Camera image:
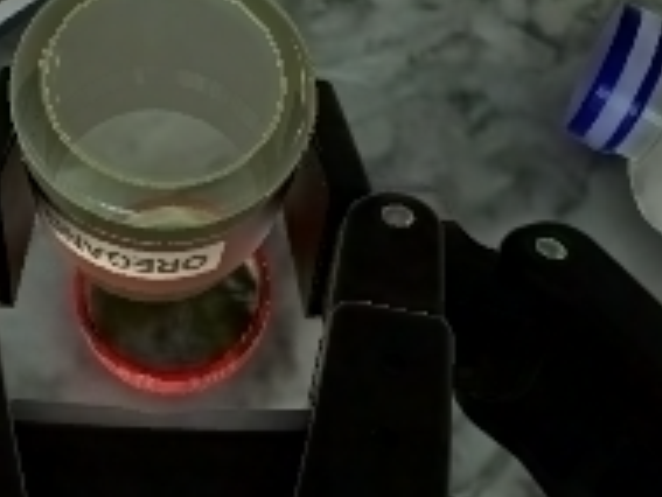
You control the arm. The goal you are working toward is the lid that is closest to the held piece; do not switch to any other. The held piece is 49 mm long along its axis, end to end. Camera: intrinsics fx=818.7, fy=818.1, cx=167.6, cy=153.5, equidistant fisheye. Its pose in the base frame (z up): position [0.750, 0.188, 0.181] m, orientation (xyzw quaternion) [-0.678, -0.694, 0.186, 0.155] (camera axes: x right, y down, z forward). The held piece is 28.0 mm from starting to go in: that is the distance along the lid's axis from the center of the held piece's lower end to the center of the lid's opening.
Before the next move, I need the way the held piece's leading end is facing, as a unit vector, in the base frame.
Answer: [-0.05, -0.08, -1.00]
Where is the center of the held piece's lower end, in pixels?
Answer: (155, 201)
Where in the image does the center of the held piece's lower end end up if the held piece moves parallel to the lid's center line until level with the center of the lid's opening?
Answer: (161, 253)
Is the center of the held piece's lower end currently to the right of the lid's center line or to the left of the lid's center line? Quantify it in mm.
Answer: left, 1.5 mm
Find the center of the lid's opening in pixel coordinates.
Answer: (172, 284)
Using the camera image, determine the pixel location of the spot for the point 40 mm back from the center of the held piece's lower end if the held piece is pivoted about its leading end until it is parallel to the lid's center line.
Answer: (141, 90)
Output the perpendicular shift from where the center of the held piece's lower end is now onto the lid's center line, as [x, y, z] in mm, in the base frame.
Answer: [7.3, 2.6, 0.0]
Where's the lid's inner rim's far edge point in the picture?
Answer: (162, 201)
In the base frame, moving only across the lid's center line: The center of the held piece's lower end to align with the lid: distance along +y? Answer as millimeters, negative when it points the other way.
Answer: 2.6
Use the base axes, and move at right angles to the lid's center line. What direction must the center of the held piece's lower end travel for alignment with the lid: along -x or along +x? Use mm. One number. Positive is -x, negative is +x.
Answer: -7.3
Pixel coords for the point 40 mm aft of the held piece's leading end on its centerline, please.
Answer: (161, 102)
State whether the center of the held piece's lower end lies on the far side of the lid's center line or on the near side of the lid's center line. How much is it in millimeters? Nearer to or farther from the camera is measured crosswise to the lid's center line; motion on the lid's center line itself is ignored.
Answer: far side, 7.5 mm
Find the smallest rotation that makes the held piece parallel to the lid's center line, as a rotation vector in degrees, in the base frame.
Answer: [4, -3, 0]
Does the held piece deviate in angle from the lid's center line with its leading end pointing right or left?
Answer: left
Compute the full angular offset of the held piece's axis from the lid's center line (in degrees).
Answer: 5°
